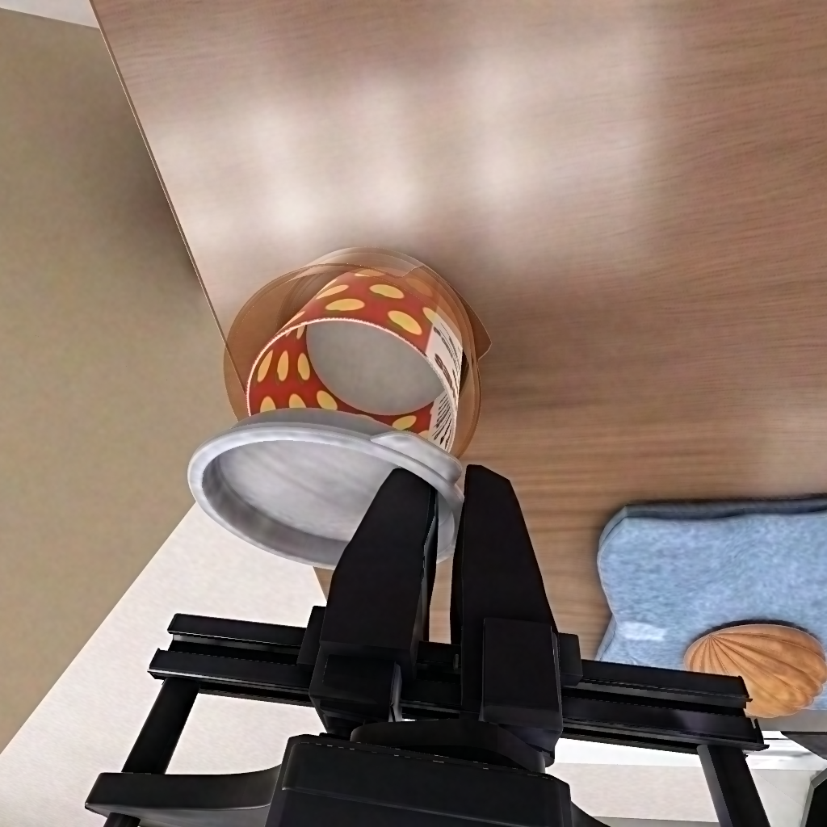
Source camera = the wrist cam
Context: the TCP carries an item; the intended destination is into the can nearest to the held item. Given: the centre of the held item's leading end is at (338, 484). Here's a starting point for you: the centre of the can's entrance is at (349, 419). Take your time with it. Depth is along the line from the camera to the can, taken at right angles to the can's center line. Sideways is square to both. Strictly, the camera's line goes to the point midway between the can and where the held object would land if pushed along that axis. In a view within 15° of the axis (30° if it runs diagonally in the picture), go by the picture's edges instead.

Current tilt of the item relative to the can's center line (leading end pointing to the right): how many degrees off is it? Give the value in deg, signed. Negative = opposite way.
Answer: -7.6
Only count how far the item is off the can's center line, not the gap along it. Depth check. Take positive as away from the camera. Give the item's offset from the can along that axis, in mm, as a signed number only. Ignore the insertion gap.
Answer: +2.5
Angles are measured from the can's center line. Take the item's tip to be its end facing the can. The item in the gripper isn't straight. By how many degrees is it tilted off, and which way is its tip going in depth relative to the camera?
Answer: 17.5°, tip toward the camera
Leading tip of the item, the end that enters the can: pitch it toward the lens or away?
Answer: Away
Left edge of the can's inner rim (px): (250, 377)
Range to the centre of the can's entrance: 13.9 cm
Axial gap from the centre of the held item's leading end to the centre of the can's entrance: 24.3 mm
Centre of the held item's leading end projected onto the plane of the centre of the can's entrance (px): (360, 431)
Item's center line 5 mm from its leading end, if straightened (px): (333, 497)
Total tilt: 19.0 degrees
